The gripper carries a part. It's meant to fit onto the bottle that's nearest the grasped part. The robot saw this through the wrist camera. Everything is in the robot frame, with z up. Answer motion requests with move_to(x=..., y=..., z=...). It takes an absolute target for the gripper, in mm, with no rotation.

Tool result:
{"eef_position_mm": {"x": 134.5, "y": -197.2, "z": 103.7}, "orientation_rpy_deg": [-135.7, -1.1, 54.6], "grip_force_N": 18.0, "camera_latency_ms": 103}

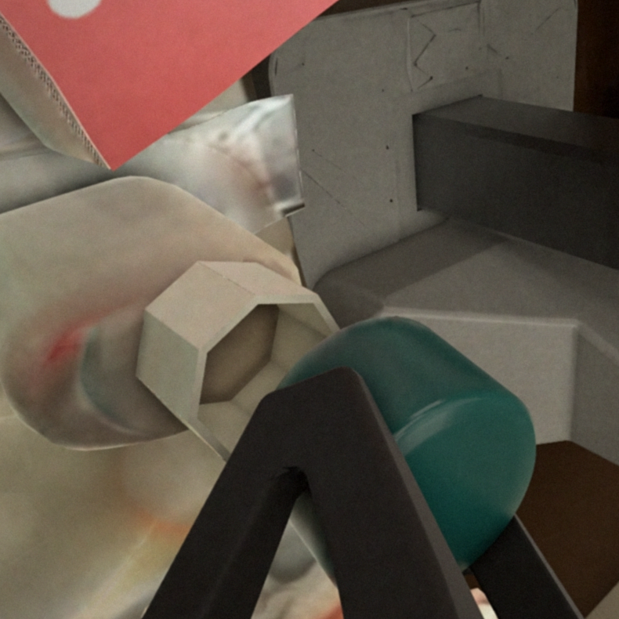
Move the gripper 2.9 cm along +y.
move_to(x=134.5, y=-168.2, z=103.7)
